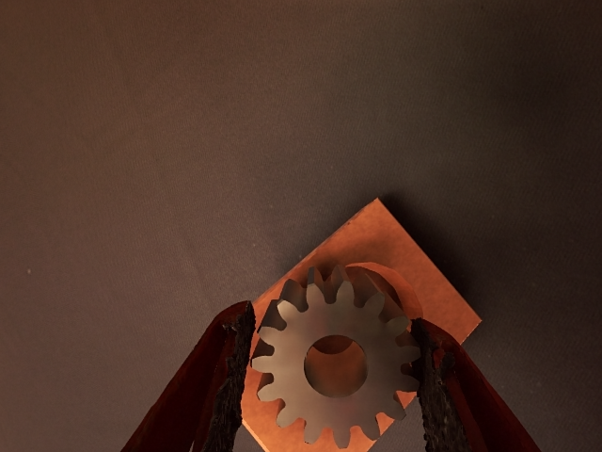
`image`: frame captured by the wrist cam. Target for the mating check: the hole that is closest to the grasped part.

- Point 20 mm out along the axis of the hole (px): (393, 326)
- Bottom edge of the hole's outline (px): (358, 386)
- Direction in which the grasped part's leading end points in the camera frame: [0.04, -0.06, 1.00]
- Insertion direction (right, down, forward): [-0.19, 0.20, 0.96]
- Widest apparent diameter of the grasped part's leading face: 133 px
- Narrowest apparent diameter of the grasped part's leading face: 130 px
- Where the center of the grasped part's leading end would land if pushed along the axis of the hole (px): (322, 327)
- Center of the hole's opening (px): (368, 322)
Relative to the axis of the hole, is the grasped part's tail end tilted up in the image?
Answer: No
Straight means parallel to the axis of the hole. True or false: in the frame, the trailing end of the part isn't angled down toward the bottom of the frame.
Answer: False
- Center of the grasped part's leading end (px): (331, 330)
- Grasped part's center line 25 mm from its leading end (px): (336, 366)
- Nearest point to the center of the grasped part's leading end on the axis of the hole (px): (381, 324)
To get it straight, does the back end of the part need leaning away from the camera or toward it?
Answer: Away from the camera
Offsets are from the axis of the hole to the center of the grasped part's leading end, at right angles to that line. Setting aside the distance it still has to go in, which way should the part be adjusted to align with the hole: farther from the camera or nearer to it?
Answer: Farther
